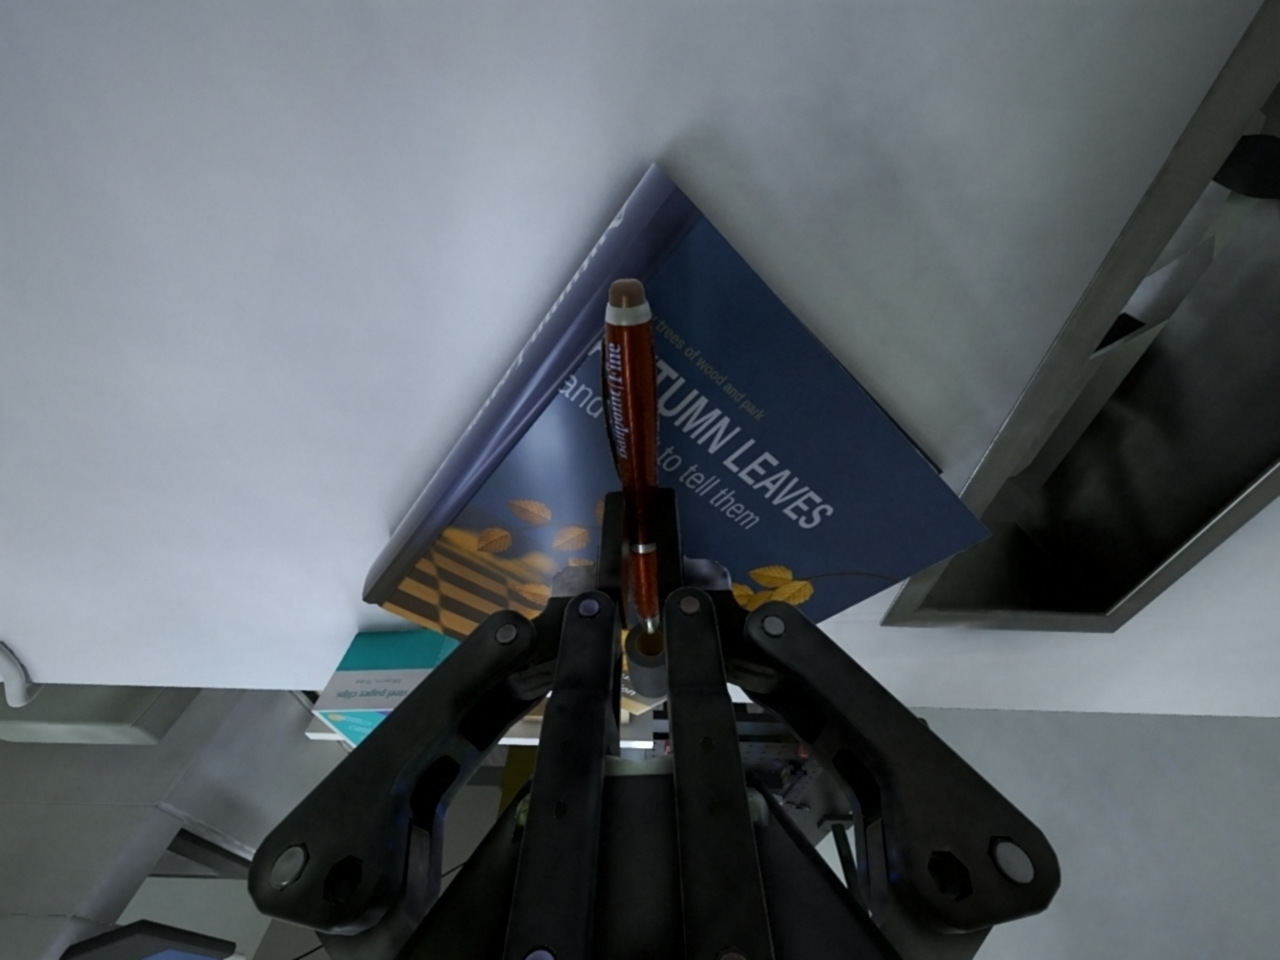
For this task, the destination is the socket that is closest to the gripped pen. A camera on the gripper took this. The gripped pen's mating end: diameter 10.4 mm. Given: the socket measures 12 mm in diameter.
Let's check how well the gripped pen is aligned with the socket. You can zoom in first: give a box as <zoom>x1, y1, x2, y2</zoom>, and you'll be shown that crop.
<zoom>610, 570, 720, 680</zoom>
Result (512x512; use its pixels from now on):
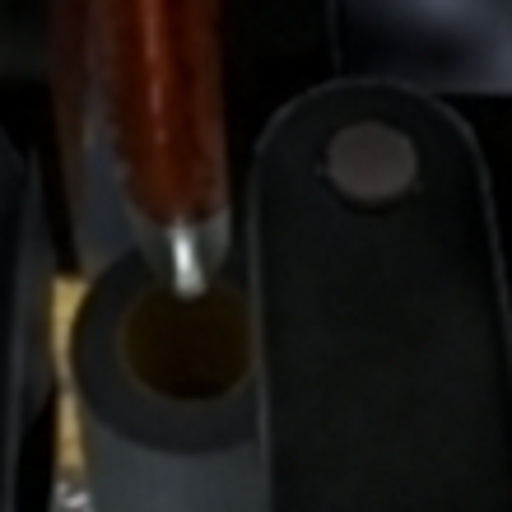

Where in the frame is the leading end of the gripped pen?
(186, 279)

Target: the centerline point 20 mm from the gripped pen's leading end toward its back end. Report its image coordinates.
(175, 140)

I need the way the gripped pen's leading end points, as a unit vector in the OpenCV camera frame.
[0.06, 0.79, 0.61]

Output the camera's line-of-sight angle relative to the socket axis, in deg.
31.9

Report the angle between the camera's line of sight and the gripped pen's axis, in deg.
33.1

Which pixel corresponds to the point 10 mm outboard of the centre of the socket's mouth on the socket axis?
(184, 273)

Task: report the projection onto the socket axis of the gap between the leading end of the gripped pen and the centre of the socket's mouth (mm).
2.9

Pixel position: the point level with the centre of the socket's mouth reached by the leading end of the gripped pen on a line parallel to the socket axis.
(187, 298)

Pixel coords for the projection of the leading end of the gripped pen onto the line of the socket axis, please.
(188, 321)

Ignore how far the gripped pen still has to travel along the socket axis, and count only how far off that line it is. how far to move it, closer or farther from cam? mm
closer, 4.1 mm

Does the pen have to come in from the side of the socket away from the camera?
Yes

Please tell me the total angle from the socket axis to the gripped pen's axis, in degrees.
0.3
